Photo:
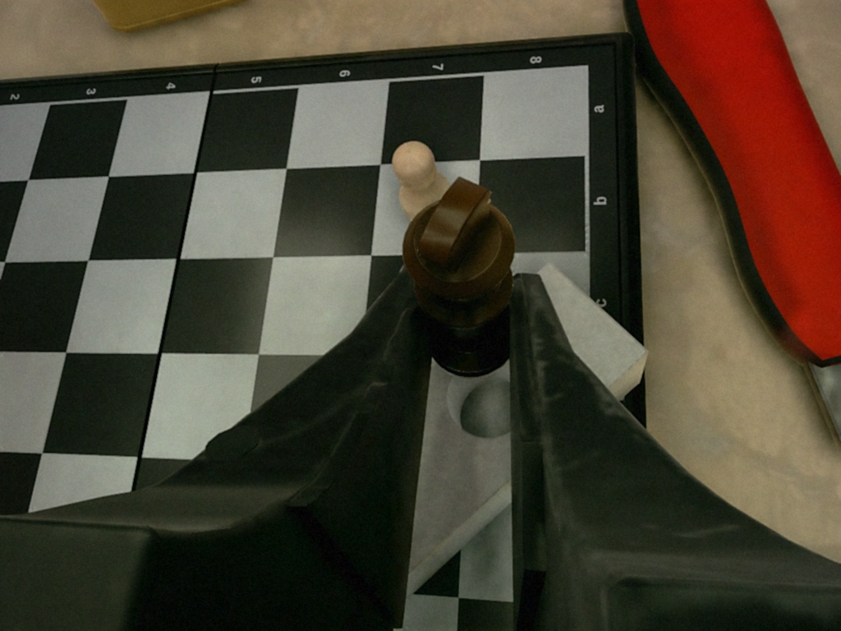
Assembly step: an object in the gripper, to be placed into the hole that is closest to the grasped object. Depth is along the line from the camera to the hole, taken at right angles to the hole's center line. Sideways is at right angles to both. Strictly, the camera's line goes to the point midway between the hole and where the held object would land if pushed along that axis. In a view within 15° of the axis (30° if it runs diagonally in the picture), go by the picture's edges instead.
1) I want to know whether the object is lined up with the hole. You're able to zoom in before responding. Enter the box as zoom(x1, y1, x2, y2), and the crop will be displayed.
zoom(380, 170, 730, 520)
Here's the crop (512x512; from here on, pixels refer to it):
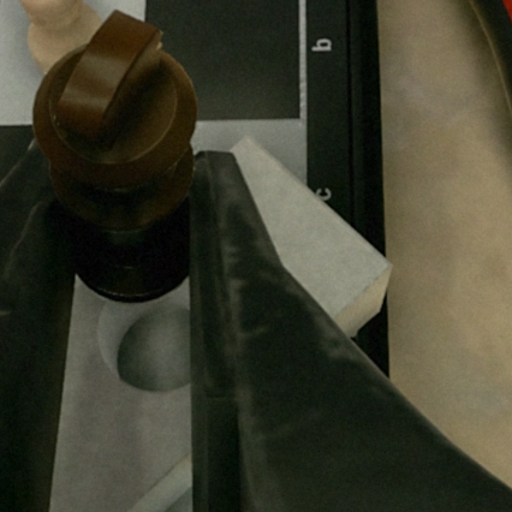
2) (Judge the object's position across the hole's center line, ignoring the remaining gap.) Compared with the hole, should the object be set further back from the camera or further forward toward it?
Further forward
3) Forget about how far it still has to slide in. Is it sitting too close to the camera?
No
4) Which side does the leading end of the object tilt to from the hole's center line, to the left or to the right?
left
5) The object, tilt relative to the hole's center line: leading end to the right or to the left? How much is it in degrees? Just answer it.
5 deg left
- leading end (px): [133, 248]
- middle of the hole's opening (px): [158, 331]
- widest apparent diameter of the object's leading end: 126 px
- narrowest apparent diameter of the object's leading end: 118 px
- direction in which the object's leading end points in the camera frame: [0.11, 0.35, 0.93]
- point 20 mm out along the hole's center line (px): [143, 297]
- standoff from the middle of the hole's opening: 26.9 mm
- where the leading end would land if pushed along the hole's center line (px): [155, 300]
